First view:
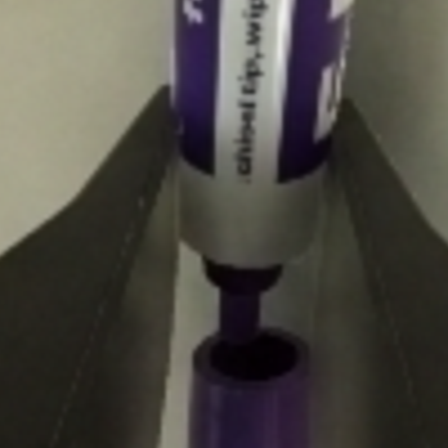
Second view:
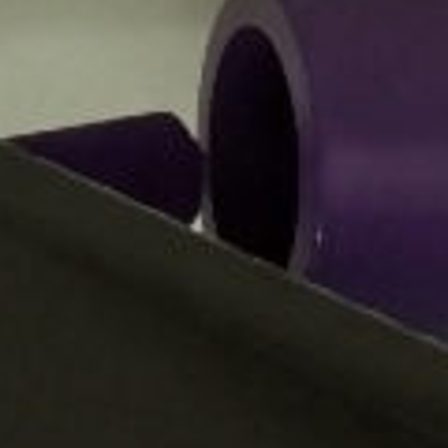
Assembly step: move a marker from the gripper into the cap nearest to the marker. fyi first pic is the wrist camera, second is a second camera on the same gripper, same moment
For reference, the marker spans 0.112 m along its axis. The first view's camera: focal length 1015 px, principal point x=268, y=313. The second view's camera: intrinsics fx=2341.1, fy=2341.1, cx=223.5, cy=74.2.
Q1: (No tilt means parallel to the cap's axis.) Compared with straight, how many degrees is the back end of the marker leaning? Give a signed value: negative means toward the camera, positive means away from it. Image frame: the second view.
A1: -13°
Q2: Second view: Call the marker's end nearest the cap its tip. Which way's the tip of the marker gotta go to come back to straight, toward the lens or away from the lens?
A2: Toward
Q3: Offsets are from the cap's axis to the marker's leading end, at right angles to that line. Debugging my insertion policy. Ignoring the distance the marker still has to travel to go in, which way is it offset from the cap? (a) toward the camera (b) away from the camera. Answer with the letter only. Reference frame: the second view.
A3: b
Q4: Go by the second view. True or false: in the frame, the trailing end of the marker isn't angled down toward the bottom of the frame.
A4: False
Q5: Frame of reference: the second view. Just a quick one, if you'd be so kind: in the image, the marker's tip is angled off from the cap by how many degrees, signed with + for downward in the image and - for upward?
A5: -7°
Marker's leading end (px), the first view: x=237, y=341
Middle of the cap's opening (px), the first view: x=253, y=355
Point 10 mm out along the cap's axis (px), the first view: x=254, y=283
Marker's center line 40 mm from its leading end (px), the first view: x=258, y=51
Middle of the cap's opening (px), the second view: x=251, y=163
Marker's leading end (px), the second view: x=212, y=163
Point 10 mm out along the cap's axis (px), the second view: x=8, y=172
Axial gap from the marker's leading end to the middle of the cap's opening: 1 mm
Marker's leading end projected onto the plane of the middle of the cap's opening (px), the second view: x=227, y=162
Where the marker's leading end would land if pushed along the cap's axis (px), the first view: x=237, y=346
